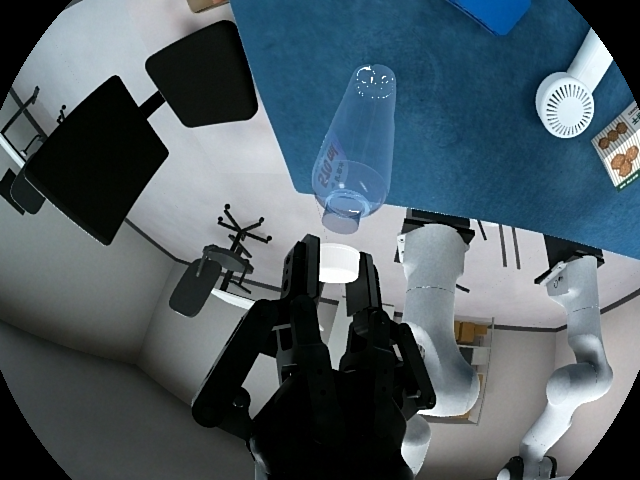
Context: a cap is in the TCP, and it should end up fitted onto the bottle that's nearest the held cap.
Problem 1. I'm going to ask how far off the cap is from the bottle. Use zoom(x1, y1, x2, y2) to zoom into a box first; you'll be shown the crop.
zoom(250, 150, 390, 290)
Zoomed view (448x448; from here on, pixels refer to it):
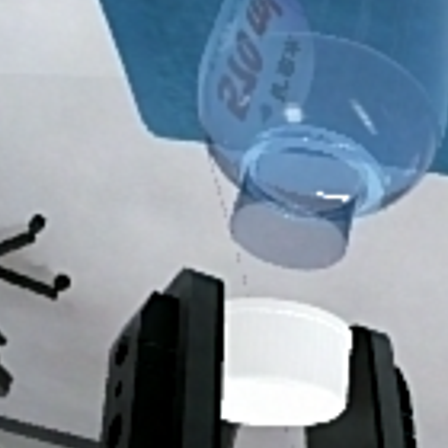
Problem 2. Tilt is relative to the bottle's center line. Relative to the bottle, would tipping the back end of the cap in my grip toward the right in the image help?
No
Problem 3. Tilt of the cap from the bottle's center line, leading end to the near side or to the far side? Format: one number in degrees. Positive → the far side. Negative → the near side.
-3
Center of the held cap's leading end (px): [268, 331]
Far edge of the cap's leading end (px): [261, 358]
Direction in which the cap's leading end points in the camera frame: [0.10, -0.91, 0.41]
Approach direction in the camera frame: [0.26, -0.85, 0.45]
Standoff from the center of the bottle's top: 35.4 mm
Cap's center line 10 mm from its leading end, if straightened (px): [256, 378]
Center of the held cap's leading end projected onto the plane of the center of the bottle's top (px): [307, 187]
